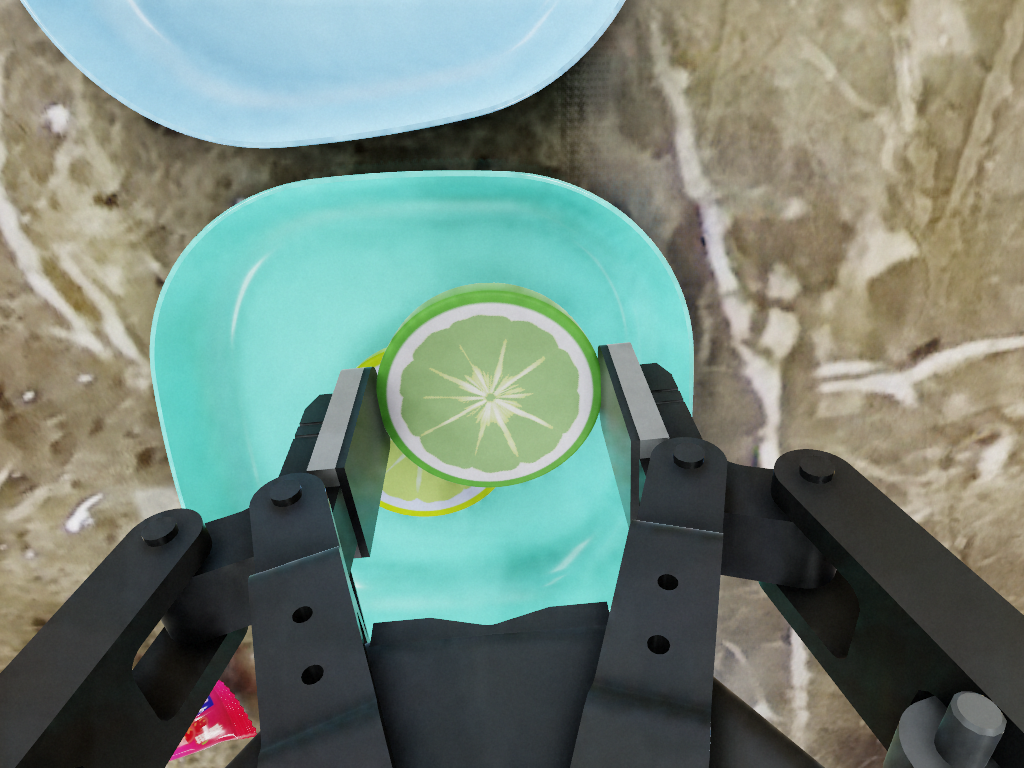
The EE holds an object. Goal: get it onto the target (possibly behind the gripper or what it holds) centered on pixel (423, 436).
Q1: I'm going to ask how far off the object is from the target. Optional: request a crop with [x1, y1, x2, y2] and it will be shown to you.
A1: [120, 0, 670, 550]
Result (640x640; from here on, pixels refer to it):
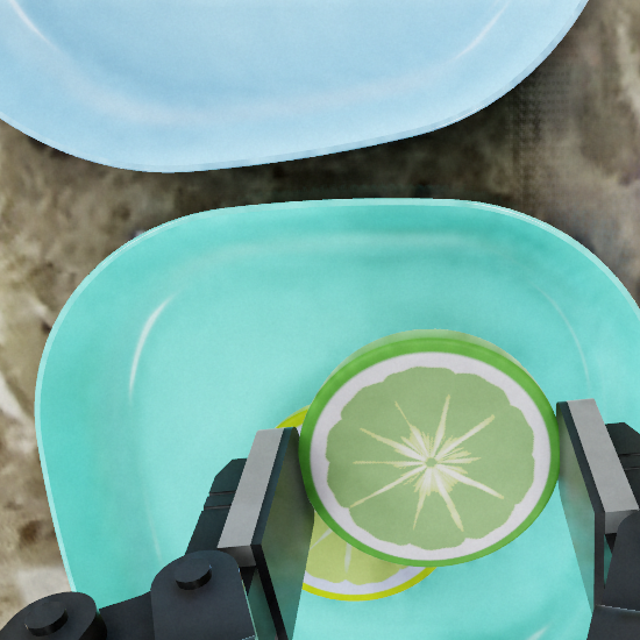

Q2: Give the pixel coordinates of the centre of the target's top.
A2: (353, 508)

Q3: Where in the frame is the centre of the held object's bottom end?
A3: (430, 442)

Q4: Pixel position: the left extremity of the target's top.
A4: (240, 502)

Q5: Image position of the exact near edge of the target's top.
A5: (357, 402)

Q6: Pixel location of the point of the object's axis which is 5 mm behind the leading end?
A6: (430, 454)

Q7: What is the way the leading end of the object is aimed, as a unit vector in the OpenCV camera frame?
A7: [-0.05, -0.49, 0.87]

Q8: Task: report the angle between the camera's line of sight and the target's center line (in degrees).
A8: 26

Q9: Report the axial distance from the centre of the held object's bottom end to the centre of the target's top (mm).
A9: 20.8

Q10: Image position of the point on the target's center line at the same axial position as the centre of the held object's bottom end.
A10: (346, 551)

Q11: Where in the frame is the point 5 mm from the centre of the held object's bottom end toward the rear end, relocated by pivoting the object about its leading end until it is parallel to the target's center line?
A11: (430, 451)

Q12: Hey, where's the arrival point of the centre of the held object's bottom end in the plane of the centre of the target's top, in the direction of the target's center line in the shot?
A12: (427, 409)

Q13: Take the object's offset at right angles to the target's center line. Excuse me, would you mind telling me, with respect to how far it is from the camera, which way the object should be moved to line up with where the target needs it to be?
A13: Farther from the camera

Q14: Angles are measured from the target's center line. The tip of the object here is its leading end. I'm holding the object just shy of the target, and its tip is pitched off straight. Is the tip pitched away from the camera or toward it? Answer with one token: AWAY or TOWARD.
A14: TOWARD

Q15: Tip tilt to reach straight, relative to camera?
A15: 8° away from the camera.

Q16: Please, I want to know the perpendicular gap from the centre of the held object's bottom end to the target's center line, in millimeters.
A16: 30.0
